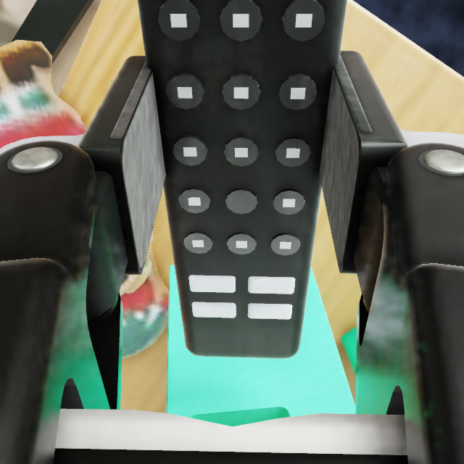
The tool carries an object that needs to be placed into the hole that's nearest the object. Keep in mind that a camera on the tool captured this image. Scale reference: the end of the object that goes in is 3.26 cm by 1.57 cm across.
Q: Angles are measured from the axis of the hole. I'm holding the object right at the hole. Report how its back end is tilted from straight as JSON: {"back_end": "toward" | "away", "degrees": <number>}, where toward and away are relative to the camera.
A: {"back_end": "toward", "degrees": 6}

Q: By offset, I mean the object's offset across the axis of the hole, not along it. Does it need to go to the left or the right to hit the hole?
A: left

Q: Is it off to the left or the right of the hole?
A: right

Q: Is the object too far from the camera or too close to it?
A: Too far from the camera, by 11 mm.

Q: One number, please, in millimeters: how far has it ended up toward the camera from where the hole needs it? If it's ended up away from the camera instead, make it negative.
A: -11 mm

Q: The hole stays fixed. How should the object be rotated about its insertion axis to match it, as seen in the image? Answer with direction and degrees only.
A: counterclockwise 7 degrees

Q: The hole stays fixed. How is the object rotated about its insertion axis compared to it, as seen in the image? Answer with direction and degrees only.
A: clockwise 7 degrees
